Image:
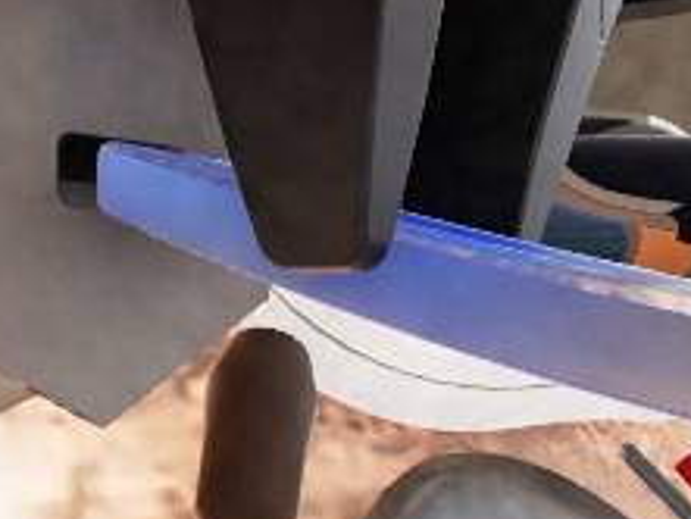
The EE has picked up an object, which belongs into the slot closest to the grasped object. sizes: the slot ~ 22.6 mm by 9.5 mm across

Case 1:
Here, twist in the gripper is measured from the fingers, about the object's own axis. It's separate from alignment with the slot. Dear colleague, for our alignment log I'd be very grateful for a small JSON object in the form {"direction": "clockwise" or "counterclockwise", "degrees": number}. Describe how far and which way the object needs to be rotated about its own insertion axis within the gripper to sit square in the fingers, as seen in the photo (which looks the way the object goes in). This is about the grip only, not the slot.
{"direction": "clockwise", "degrees": 9}

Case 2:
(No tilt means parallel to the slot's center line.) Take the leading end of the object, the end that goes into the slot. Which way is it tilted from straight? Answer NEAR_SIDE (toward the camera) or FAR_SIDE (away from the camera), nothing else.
NEAR_SIDE

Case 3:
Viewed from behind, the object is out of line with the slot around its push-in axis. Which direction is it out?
Clockwise
